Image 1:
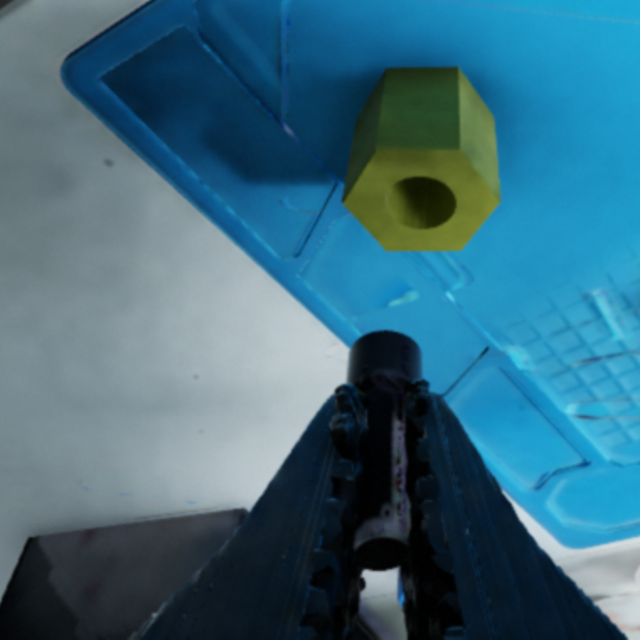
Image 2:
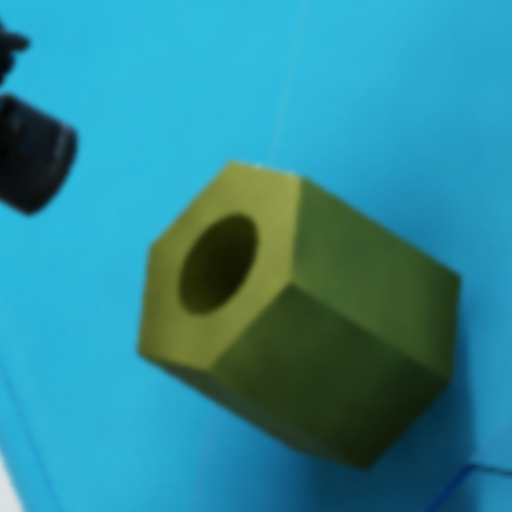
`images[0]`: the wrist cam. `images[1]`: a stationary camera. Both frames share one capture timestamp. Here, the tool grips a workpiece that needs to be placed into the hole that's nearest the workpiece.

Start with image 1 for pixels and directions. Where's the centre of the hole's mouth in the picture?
[420, 203]

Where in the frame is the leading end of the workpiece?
[385, 358]

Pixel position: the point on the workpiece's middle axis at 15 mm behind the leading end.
[383, 450]

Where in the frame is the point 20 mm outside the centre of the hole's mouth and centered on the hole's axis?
[416, 297]

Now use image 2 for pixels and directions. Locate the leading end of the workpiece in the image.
[49, 171]

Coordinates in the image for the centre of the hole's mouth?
[218, 264]

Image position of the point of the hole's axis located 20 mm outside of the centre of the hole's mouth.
[84, 181]

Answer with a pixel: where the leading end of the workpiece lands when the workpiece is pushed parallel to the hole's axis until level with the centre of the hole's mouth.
[237, 287]

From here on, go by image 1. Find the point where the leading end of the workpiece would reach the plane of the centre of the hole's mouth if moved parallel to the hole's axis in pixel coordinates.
[396, 218]

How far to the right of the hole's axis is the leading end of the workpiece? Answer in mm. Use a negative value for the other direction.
-3.9

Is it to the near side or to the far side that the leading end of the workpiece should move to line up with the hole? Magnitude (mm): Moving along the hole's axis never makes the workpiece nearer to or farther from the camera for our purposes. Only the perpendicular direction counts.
3.9 mm to the near side

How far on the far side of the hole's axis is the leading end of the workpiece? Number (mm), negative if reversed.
3.9

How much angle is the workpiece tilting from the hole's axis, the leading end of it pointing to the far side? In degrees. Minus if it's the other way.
10

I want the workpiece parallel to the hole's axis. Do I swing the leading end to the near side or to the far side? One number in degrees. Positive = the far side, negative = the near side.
-10

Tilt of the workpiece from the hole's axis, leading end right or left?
Left

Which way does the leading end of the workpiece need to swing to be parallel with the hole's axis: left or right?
Right
